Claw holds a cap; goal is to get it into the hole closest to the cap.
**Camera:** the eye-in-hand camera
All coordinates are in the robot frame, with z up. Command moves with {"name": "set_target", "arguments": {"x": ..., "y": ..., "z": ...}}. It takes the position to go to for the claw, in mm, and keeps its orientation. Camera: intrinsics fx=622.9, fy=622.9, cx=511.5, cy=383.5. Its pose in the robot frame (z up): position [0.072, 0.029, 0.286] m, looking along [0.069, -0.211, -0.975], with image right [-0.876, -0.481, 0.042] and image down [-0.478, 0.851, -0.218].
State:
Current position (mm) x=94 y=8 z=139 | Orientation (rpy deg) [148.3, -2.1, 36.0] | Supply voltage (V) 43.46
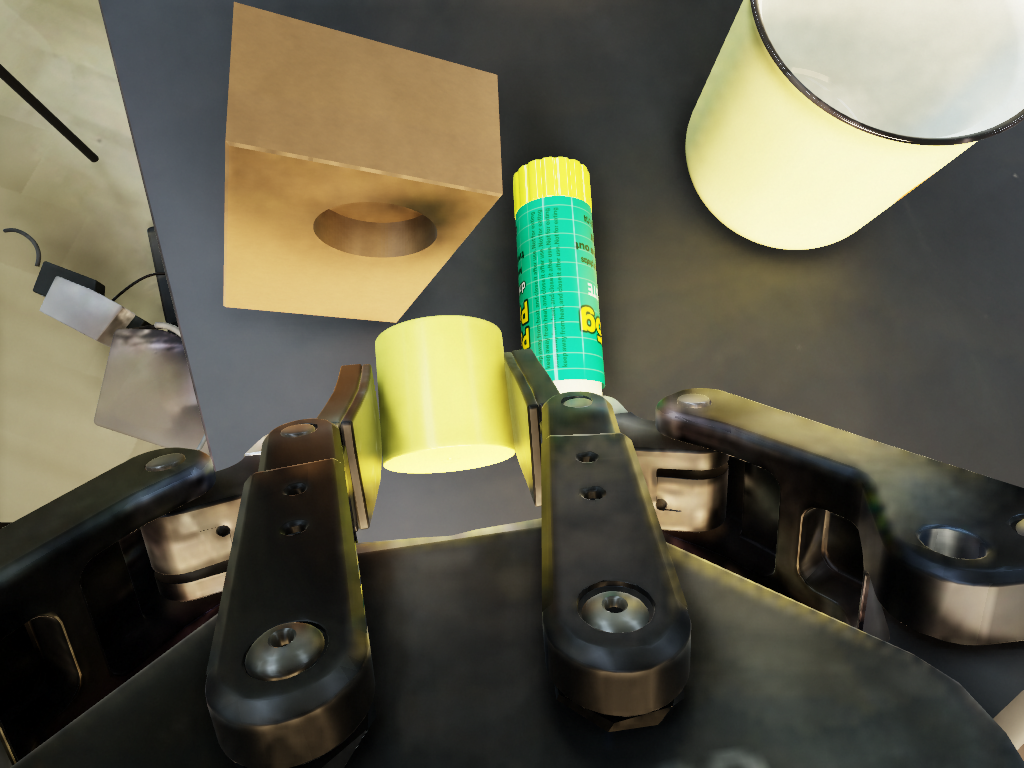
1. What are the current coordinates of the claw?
x=94 y=8 z=139
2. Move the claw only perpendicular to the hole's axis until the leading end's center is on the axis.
{"name": "set_target", "arguments": {"x": 109, "y": 17, "z": 125}}
